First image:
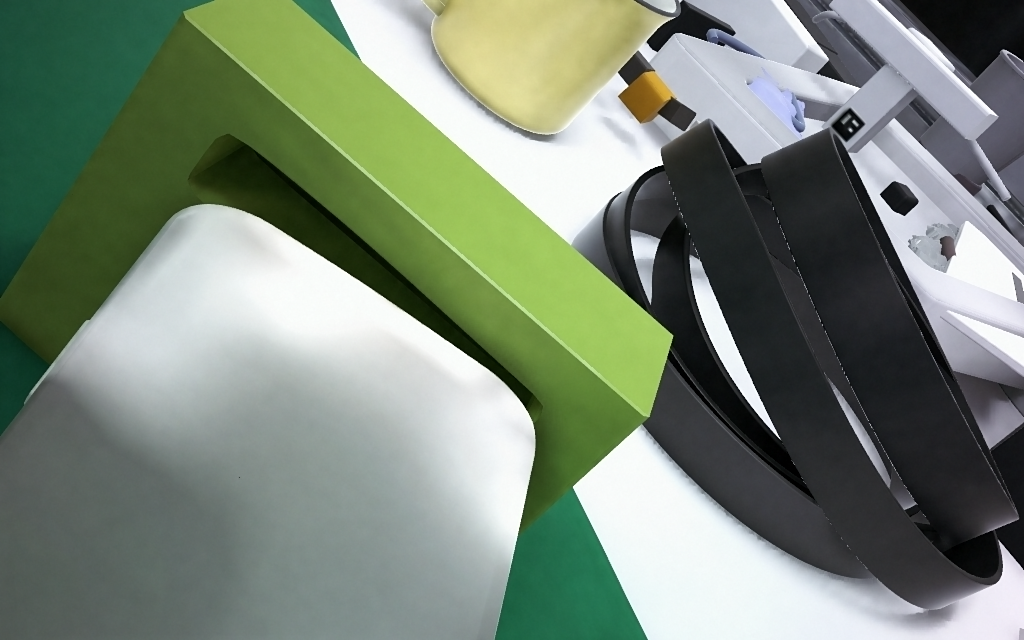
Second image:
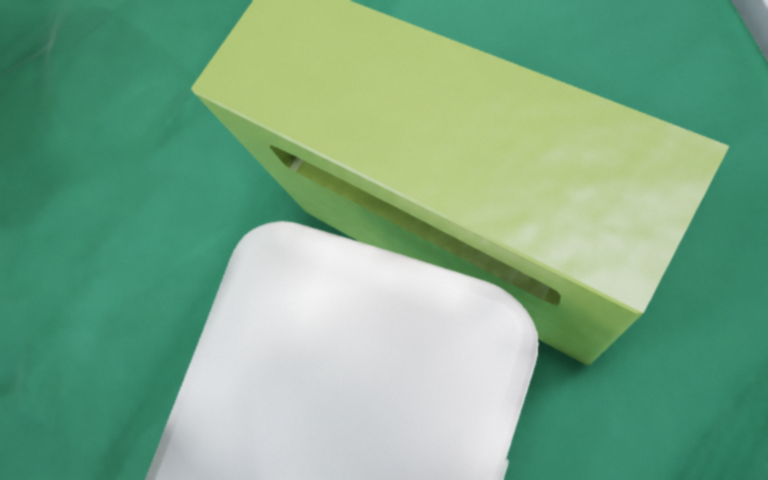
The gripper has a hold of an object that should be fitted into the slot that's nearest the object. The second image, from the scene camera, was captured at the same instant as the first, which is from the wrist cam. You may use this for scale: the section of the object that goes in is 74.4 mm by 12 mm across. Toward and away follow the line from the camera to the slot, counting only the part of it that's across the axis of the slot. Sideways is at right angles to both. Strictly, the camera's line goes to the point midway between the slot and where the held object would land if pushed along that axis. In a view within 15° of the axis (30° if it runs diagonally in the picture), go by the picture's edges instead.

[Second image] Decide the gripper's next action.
Tilt the object's back end 12.0° left, pivoting on its leading end. Move the object 3.2 mm to the far side. Then push it straight in.
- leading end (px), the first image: [367, 311]
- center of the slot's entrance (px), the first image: [367, 295]
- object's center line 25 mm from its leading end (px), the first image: [329, 399]
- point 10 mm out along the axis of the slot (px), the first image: [348, 316]
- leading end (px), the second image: [390, 253]
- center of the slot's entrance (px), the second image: [404, 220]
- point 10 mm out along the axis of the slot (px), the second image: [382, 256]
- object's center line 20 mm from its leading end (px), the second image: [361, 337]
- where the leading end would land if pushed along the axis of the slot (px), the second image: [410, 220]
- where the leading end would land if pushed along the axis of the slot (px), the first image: [384, 293]
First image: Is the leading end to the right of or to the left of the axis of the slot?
right
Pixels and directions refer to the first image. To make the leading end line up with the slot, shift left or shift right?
left
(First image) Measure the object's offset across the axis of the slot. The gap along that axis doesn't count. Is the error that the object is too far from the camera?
No
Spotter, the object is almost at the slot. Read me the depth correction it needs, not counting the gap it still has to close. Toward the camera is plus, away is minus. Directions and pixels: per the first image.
-2.7 mm
